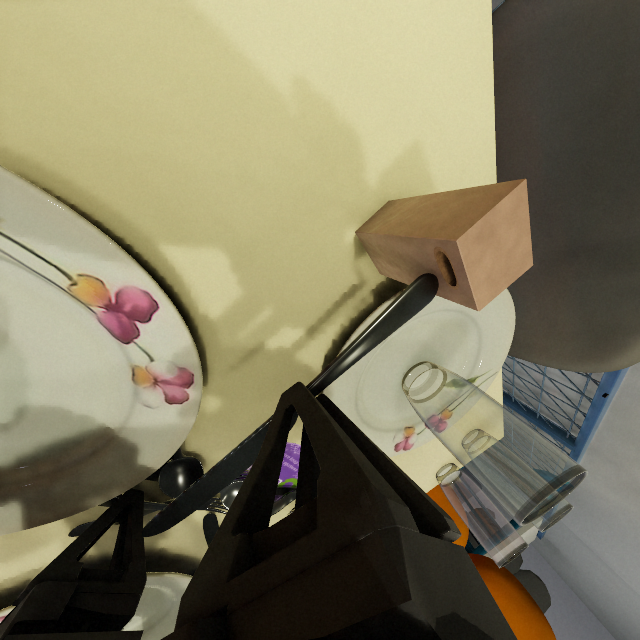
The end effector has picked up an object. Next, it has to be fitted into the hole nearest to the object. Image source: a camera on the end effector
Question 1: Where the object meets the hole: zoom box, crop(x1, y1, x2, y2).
crop(360, 230, 490, 360)
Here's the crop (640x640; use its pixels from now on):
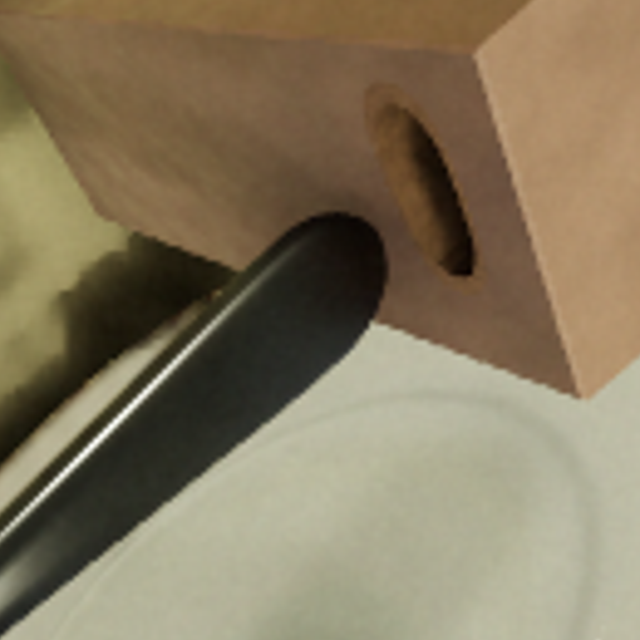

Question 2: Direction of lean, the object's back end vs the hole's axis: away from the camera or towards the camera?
towards

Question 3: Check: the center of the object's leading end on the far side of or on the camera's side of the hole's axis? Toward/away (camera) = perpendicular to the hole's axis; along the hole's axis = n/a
far side

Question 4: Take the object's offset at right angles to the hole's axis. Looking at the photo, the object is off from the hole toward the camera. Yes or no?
No

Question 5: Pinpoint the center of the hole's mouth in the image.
(426, 195)

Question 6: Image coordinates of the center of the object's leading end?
(379, 239)

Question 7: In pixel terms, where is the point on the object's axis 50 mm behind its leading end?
(69, 520)

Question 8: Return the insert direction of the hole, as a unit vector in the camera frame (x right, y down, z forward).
[0.74, -0.67, -0.05]

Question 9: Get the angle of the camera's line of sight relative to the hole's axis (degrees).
61°

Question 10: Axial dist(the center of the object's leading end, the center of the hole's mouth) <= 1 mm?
yes

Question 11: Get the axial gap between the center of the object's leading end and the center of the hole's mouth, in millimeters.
0.4 mm

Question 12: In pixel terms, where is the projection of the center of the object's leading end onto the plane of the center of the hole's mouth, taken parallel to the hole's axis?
(382, 237)

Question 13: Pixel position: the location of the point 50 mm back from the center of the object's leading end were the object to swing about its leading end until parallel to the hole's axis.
(63, 517)
